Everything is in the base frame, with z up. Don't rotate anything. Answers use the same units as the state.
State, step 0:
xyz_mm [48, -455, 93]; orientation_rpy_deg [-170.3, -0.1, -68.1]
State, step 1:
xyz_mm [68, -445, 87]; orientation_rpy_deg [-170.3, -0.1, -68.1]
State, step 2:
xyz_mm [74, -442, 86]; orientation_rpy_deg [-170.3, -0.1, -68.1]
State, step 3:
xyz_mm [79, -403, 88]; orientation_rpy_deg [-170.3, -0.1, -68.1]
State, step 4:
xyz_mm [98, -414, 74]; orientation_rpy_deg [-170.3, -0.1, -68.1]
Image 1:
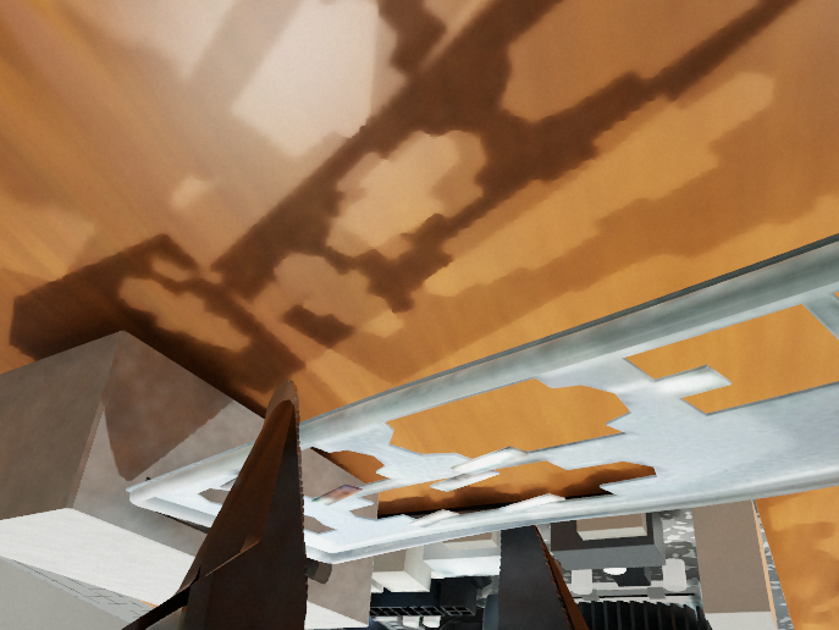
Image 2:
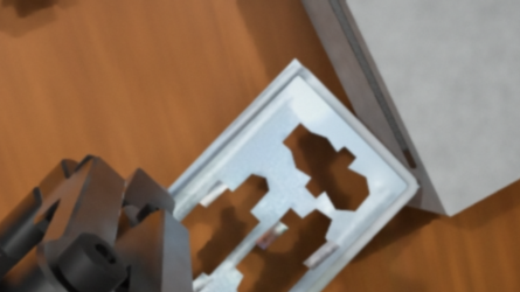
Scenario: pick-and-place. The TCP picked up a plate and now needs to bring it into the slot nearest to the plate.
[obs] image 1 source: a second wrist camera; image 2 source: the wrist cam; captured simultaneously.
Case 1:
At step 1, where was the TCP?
[68, -445, 87]
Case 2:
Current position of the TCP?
[98, -414, 74]
